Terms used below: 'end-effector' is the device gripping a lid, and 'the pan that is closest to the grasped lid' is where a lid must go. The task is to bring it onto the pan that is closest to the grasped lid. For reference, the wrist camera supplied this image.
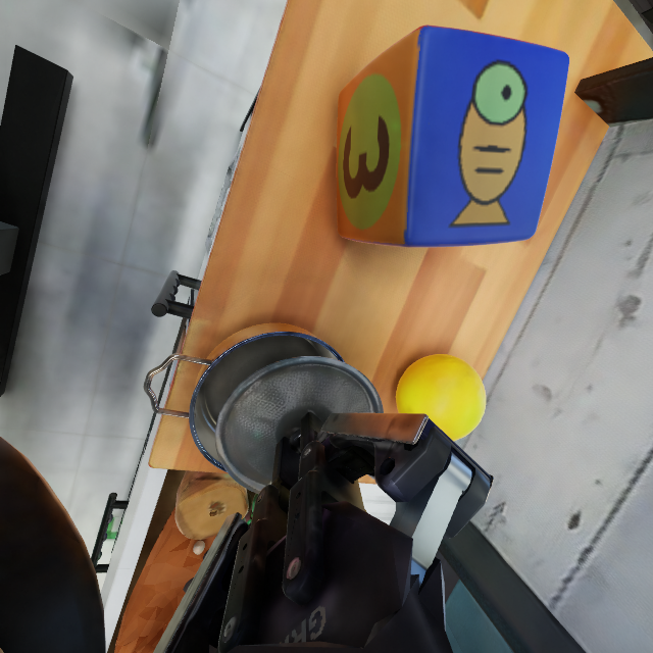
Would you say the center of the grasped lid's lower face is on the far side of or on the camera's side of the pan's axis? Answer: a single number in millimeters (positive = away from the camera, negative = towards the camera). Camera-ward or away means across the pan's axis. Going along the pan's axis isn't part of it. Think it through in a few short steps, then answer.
Leading end at (303, 431), pan at (278, 410)
Gap along the axis ≈ 11.5 mm
Pushed straight on, it lands at (298, 420)
Its miss has a component of 17.8 px away from the camera
Scale that way ≈ 1.36 px/mm
Offset = 17.8 / 1.36 = 13.1 mm
=> 13.1

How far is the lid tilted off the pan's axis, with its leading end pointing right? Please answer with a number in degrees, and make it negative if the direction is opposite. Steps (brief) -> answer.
Leading end at (303, 431)
10 mm back along its center line: (305, 442)
If it were straight, that would be at (308, 441)
The difference has a component of 2.5 px left
At about 1.81 px/mm, that's 2.5 / 1.81 = 1.4 mm
Its back end leans asin(1.4 / 10) = 8° that way, so its leading end points right
=> 8

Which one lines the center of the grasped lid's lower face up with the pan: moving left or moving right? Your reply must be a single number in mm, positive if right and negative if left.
-8.5
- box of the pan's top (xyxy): [188, 331, 353, 479]
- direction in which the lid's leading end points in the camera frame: [-0.21, -0.34, 0.92]
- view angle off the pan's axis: 34 degrees
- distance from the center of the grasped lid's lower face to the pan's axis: 15.6 mm
